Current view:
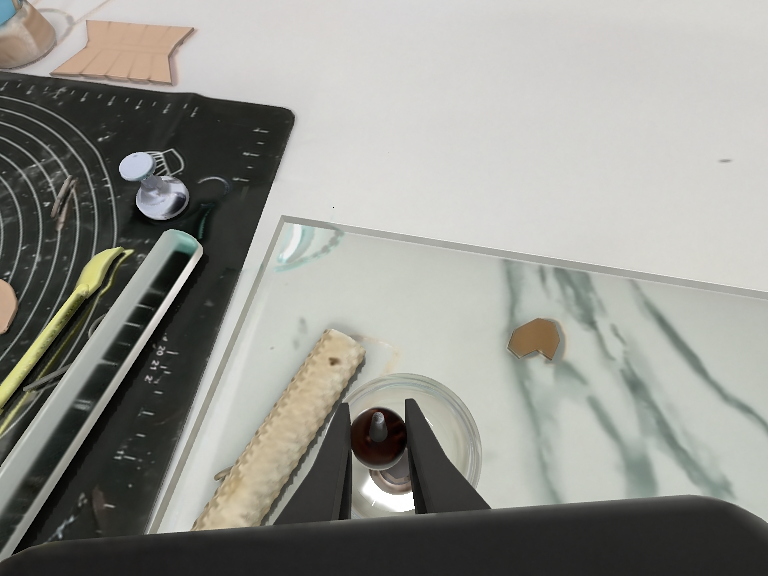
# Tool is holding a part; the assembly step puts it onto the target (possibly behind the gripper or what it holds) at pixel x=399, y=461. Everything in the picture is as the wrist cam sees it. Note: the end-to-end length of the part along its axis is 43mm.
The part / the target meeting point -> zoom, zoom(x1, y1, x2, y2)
zoom(330, 400, 450, 520)
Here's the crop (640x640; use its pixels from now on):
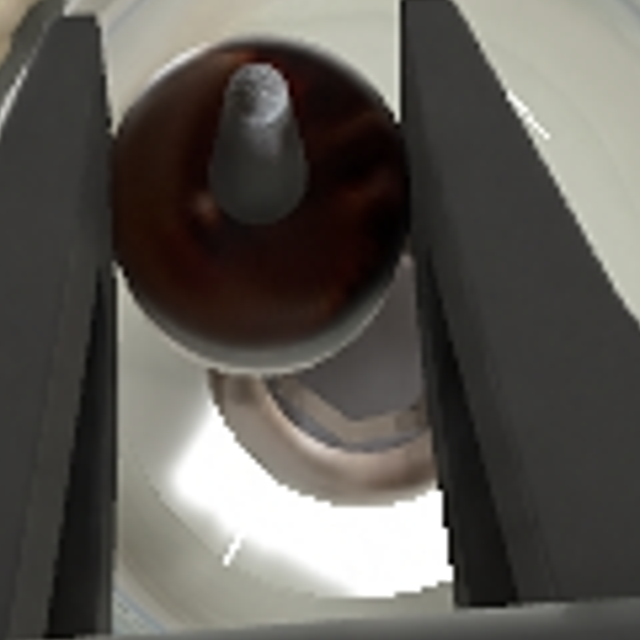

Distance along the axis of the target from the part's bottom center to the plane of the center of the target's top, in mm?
Can't tell exactly from nearly end-on: roughly 2 to 21 mm. A look from the side would settle it.
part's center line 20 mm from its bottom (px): (257, 170)
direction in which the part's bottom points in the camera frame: [-0.01, 0.49, 0.87]
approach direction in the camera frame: [0.01, 0.41, 0.91]
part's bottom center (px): (259, 223)

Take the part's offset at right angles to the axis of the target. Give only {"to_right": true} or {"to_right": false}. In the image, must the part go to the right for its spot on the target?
{"to_right": true}

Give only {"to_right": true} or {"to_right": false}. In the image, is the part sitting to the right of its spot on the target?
{"to_right": false}

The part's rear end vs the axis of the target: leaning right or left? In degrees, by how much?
1 degree right

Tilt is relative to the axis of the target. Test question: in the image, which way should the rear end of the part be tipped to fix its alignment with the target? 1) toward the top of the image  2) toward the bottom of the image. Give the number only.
2

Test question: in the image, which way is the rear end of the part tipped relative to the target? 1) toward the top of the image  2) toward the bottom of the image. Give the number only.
1

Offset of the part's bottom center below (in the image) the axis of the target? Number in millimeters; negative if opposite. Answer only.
-6.5
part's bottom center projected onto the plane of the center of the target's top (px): (261, 235)
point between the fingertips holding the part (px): (252, 57)
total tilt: 5 degrees
